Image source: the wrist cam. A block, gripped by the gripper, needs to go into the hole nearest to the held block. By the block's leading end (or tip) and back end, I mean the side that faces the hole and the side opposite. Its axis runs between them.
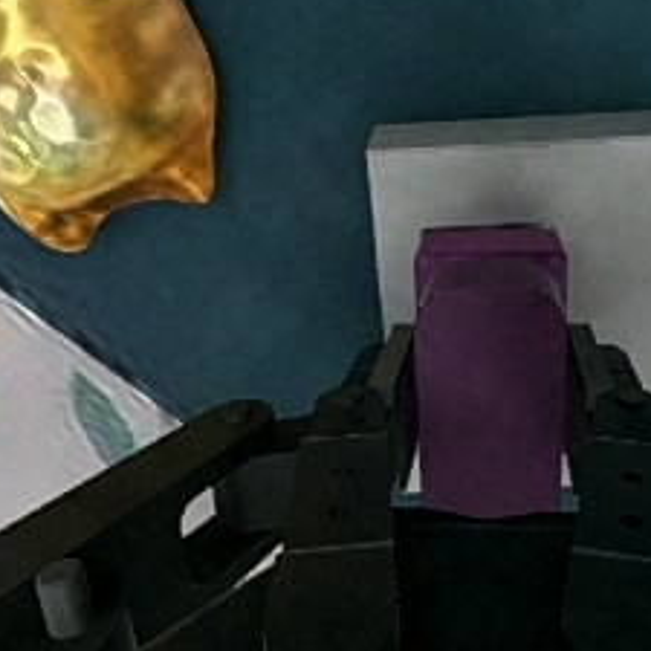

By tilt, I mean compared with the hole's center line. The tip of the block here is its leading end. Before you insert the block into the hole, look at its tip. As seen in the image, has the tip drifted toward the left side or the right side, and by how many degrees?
The right side, 4 degrees
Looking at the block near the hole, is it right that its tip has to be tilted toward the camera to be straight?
Yes
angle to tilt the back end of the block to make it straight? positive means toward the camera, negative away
-8°
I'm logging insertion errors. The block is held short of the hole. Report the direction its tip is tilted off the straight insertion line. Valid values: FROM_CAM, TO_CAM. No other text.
FROM_CAM
